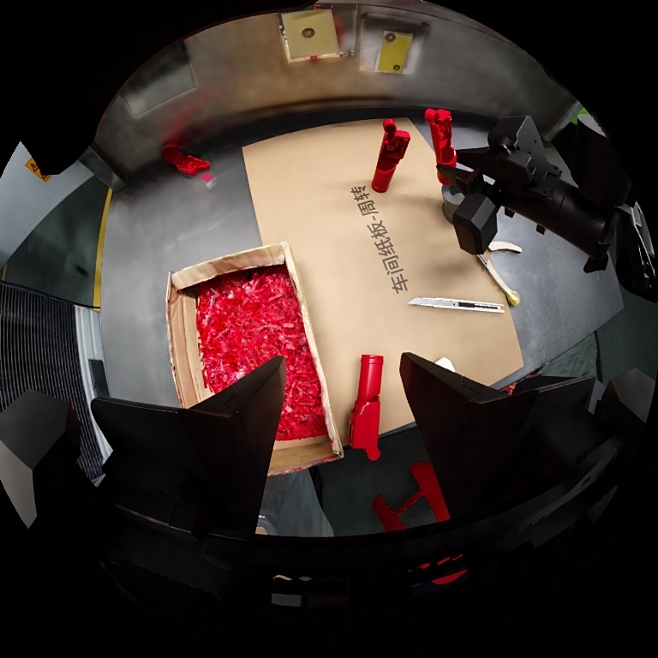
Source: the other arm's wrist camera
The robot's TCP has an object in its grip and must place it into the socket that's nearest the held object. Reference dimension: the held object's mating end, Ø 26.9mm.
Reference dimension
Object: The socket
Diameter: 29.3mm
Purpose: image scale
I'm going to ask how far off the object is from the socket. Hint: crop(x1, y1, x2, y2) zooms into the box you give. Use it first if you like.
crop(390, 130, 490, 230)
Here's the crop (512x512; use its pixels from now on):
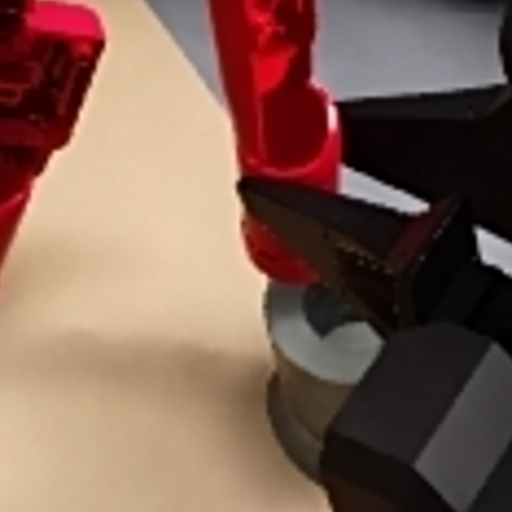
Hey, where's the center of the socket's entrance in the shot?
(354, 305)
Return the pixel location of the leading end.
(291, 248)
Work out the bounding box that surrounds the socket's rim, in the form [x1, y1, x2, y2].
[301, 263, 407, 349]
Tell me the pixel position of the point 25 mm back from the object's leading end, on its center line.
(289, 189)
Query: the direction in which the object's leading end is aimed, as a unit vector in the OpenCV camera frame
[0.41, 0.08, 0.91]
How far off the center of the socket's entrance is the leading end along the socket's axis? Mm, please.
11 mm
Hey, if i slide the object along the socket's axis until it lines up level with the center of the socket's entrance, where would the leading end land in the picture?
(297, 271)
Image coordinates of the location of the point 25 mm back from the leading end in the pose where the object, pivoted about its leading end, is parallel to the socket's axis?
(277, 189)
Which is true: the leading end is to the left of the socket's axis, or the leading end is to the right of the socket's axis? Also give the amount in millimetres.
left, 14 mm
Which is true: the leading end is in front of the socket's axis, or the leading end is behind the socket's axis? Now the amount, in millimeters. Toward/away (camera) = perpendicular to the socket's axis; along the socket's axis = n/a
behind, 13 mm
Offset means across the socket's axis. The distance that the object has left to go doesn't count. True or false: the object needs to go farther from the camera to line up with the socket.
False
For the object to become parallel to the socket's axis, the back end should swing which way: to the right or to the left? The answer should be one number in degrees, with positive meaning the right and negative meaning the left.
-7
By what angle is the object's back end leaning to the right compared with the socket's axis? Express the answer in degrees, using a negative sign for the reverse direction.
7
